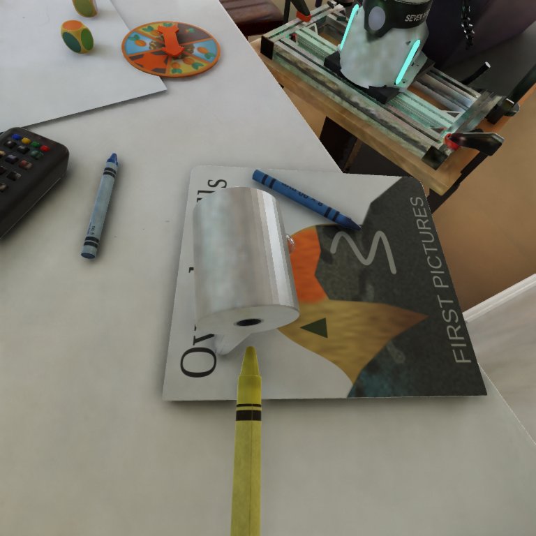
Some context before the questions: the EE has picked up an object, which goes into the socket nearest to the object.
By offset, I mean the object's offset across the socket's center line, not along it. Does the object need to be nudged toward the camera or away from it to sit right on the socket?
Toward it

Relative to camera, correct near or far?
Near

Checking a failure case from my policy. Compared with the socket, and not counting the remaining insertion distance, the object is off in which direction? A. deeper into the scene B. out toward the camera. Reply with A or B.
A

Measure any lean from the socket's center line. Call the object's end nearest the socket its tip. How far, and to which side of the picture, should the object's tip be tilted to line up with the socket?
7.5° to the left

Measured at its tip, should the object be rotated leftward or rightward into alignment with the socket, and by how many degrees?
Leftward, 7.5°

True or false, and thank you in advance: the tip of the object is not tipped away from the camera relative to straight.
False

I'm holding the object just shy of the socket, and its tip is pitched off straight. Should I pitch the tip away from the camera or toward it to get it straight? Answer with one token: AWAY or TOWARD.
TOWARD
